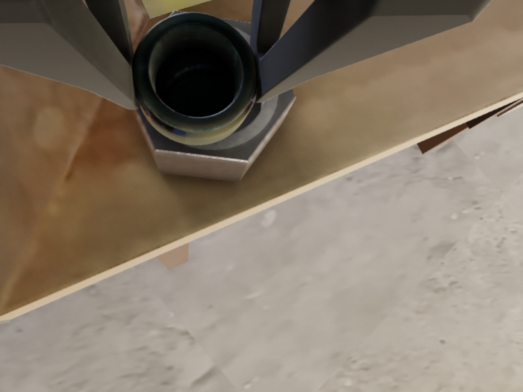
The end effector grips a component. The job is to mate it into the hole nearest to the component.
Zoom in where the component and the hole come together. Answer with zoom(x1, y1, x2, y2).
zoom(50, 0, 340, 290)
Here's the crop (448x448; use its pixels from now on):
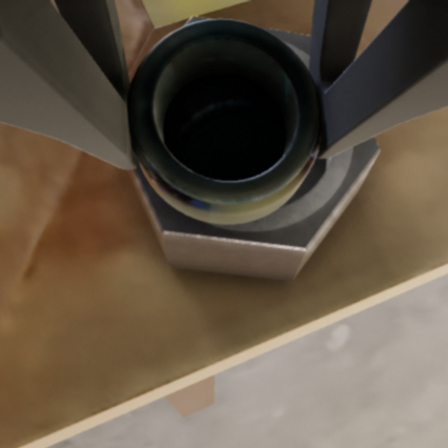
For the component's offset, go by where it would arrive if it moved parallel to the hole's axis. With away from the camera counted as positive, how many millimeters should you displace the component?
6.3 mm
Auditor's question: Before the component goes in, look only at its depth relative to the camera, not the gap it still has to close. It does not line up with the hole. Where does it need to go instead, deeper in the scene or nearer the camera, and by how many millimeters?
Deeper in the scene, 6.3 mm
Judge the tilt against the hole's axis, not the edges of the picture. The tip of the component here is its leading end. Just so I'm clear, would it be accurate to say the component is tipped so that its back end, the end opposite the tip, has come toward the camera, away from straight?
Yes
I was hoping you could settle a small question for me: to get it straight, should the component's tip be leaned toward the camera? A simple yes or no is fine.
Yes
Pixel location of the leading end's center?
(225, 137)
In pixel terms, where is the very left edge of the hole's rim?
(157, 118)
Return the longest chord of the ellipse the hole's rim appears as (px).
179 px
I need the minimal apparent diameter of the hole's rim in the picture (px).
160 px
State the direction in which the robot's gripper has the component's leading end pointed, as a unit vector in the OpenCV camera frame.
[-0.17, 0.03, 0.98]
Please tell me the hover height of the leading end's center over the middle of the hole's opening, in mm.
7.2 mm
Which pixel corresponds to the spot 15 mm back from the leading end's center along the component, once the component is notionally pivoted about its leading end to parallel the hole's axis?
(226, 98)
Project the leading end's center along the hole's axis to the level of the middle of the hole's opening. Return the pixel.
(224, 153)
